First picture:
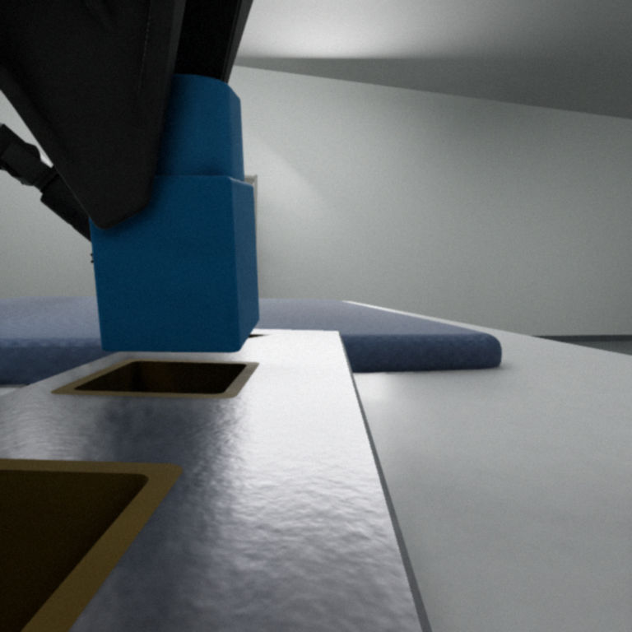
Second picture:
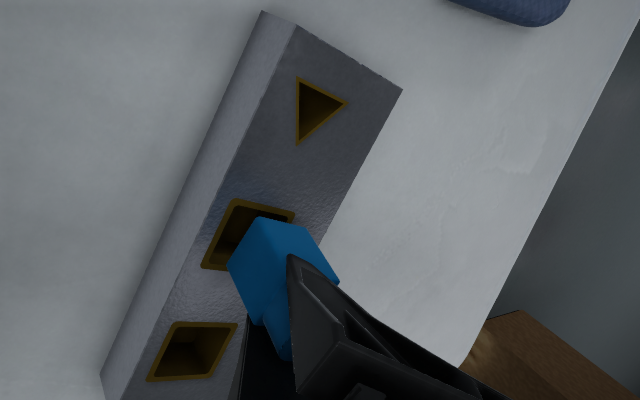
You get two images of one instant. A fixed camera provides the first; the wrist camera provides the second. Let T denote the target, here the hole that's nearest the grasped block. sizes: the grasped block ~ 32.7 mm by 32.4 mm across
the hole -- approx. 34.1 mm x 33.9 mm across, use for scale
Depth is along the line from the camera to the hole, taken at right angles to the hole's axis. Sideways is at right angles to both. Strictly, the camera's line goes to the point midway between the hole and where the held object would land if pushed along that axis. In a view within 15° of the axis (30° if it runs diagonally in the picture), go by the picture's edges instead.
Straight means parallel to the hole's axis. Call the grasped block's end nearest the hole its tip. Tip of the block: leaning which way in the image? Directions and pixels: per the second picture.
Right
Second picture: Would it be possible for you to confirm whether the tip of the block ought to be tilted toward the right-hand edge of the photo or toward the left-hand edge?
It ought to be tilted toward the left-hand edge.
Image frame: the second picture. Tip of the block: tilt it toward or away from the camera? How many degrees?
Away, 4°
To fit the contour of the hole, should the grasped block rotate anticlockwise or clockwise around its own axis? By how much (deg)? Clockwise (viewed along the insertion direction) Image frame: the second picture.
1 deg anticlockwise
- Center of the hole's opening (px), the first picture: [171, 375]
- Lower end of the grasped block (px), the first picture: [190, 333]
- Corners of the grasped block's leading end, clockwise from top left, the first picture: [98, 351], [153, 318], [260, 319], [239, 353]
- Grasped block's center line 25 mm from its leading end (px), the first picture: [183, 237]
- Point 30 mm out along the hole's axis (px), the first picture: [171, 258]
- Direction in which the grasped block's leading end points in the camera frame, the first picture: [0.00, 0.97, 0.23]
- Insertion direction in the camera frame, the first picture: [-0.02, 1.00, 0.09]
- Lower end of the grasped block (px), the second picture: [267, 246]
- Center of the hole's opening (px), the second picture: [249, 239]
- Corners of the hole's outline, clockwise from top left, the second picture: [235, 204], [289, 216], [261, 270], [207, 263]
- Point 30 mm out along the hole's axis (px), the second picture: [276, 273]
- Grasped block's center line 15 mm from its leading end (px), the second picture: [278, 267]
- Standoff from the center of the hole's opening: 10.6 mm
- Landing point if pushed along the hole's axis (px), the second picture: [258, 235]
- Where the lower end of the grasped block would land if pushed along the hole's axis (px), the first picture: [190, 372]
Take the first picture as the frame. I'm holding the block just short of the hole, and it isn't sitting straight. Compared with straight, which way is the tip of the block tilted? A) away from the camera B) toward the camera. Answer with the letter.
A
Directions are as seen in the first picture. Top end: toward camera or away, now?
toward
